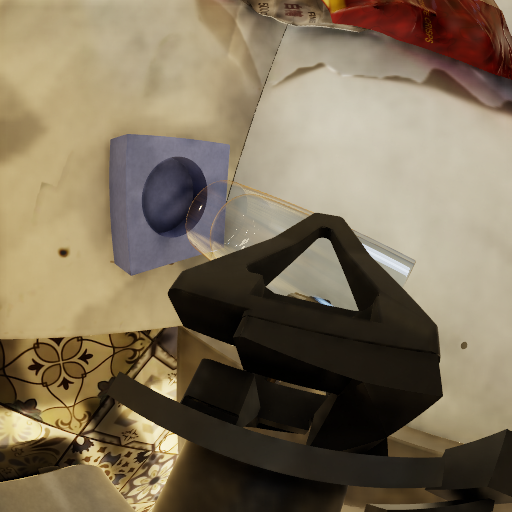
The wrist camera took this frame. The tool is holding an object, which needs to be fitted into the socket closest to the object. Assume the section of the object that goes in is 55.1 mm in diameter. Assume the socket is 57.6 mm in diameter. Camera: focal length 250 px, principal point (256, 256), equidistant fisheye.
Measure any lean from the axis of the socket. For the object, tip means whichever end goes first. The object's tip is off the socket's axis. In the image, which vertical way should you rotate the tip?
Down
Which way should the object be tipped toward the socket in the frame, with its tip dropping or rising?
dropping
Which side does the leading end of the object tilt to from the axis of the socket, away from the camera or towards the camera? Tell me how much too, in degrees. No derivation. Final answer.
Away, 3.5 deg
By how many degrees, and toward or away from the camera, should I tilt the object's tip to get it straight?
3.5 degrees, toward the camera.
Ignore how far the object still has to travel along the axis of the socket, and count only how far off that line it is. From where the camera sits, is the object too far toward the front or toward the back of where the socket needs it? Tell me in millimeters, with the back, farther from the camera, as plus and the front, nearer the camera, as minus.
+22 mm
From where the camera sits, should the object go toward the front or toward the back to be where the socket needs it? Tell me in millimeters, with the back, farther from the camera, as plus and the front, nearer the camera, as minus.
-22 mm
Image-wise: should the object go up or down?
Up
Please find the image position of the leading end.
(217, 216)
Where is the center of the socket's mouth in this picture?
(177, 197)
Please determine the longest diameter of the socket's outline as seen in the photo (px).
82 px
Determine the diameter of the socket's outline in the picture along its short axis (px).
65 px
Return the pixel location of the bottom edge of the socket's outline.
(169, 237)
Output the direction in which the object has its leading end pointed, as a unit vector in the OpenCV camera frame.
[-0.71, -0.45, 0.55]
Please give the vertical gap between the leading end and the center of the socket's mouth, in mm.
21 mm
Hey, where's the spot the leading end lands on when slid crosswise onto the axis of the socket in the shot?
(197, 200)
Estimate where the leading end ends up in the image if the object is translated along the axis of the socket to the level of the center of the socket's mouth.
(197, 212)
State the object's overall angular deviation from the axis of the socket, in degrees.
11.9 deg
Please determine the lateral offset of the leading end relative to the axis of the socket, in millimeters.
23 mm
